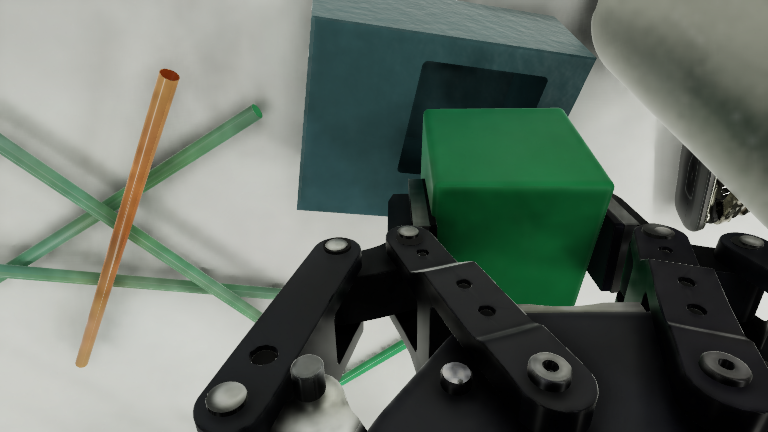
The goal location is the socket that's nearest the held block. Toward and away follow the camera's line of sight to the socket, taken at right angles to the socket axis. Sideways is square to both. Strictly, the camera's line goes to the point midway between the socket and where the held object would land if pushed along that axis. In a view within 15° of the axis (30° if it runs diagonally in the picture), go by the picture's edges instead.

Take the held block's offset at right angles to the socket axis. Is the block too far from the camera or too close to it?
Too far from the camera, by 5.7 mm.
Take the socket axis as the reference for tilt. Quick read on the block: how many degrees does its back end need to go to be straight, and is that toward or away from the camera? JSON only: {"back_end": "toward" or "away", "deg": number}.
{"back_end": "away", "deg": 7}
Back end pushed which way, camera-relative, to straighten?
Away from the camera.
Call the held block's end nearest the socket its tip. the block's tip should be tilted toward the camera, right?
yes
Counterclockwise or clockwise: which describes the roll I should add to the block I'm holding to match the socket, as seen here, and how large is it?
Clockwise, 11°.
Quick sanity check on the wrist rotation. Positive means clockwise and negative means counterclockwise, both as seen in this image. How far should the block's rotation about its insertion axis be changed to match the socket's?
11°
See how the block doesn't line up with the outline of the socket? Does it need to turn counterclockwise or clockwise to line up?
clockwise
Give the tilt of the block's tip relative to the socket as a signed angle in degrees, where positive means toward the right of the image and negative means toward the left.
+3°
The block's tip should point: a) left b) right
a
